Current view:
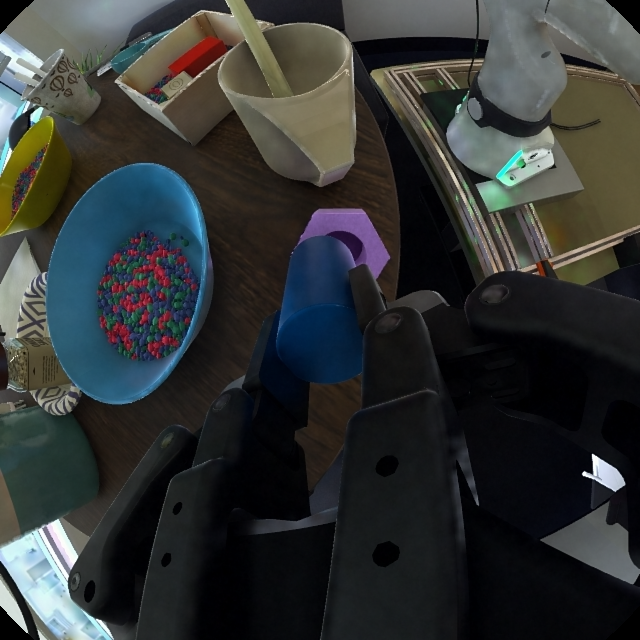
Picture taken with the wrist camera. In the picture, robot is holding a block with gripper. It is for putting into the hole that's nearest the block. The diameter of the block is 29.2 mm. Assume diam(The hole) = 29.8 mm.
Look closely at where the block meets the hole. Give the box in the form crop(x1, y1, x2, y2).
crop(210, 200, 400, 390)
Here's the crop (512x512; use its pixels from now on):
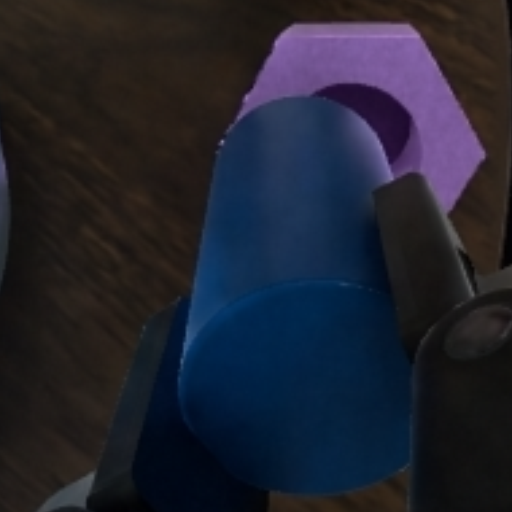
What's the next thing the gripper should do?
Tilt the block's rear end 5.6° left and 8.3° toward the top of the picture, pivoting on its leading end. Shift the block 8.1 mm right and 3.3 mm toward the bottom of the picture. Then guide it straight in.
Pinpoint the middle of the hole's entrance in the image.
(350, 153)
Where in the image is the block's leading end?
(300, 176)
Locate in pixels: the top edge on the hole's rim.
(351, 82)
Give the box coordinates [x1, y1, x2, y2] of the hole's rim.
[279, 82, 422, 221]
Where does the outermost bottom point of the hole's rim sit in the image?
(348, 221)
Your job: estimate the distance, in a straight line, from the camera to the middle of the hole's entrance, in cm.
16.7 cm
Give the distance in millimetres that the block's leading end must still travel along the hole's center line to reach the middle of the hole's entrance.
Unclear from nearly end-on: about 21 to 39 mm. A side view would help.
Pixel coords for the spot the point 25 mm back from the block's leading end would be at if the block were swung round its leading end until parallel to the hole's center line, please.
(288, 221)
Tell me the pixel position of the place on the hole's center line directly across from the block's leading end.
(348, 196)
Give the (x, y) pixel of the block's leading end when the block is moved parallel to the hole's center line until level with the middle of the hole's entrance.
(311, 137)
